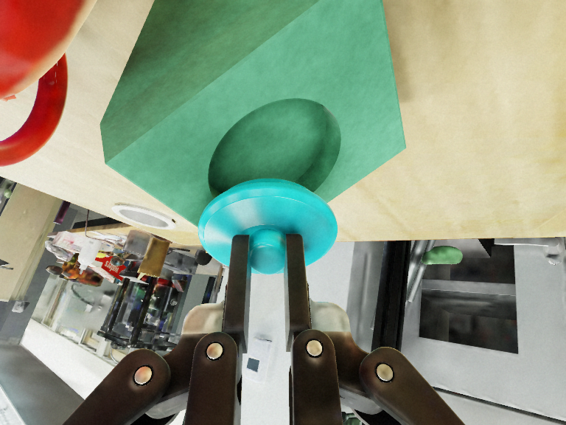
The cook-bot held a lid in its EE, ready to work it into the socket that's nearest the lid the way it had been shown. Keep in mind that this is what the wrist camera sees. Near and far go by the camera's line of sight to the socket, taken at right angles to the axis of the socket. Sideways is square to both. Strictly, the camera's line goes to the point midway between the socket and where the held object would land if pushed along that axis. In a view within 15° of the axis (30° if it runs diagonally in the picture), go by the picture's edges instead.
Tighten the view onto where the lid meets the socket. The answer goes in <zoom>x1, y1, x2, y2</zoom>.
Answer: <zoom>160, 30, 430, 300</zoom>
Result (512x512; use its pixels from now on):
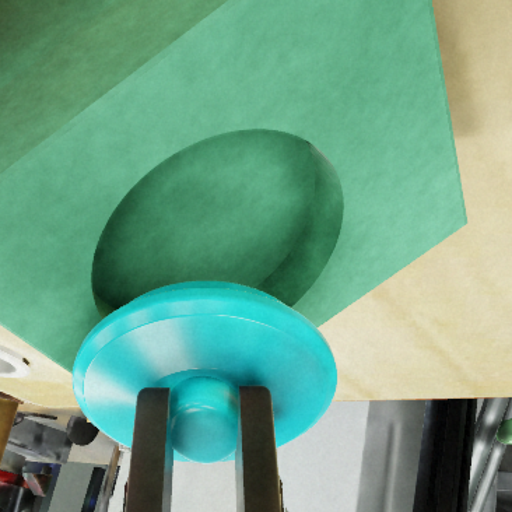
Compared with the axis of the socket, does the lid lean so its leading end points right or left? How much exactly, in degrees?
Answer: 21.7° right
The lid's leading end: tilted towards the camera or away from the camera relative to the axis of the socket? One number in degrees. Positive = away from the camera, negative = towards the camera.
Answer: 9.8
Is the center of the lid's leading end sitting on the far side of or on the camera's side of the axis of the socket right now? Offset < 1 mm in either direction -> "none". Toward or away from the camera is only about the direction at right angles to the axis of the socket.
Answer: Far side
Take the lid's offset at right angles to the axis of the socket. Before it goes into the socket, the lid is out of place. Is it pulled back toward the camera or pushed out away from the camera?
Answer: Pushed out
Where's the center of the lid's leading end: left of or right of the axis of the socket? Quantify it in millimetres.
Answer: 15 mm left
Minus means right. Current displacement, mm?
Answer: 15 mm
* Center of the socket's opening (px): [225, 257]
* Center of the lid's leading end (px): [206, 357]
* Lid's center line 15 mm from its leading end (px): [205, 410]
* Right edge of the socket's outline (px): [341, 185]
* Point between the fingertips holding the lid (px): [204, 415]
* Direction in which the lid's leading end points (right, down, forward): [-0.01, -0.74, 0.68]
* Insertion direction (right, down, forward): [-0.41, -0.68, 0.61]
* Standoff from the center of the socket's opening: 10 mm
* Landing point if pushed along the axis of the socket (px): [190, 327]
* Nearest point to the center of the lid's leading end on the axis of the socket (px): [244, 285]
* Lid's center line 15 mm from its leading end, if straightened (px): [233, 405]
